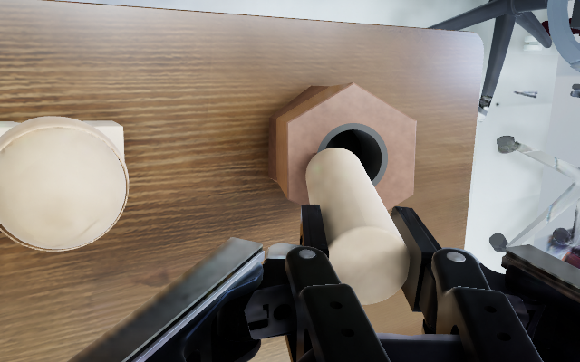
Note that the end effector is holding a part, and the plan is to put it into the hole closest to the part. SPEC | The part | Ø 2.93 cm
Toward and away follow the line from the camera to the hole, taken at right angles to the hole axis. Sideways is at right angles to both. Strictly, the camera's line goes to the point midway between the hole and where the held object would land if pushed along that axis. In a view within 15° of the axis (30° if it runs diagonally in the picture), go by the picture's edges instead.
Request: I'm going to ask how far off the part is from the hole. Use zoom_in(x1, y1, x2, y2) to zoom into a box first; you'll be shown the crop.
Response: zoom_in(220, 90, 440, 310)
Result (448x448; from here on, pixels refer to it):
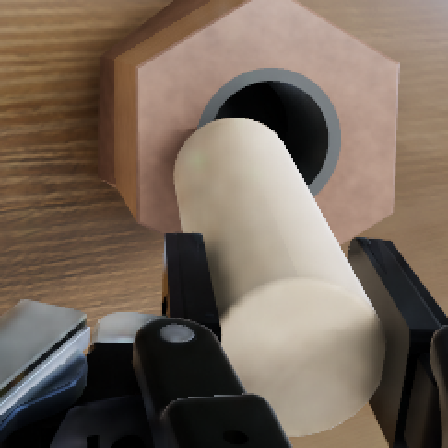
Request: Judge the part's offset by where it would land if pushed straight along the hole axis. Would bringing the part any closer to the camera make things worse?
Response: Yes
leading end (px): (231, 172)
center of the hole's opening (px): (269, 142)
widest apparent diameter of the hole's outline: 124 px
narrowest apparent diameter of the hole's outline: 118 px
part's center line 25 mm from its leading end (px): (244, 209)
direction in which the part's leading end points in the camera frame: [-0.02, -0.35, 0.94]
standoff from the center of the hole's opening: 0.43 cm
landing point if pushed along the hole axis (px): (228, 169)
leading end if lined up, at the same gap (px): (273, 144)
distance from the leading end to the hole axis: 1.26 cm
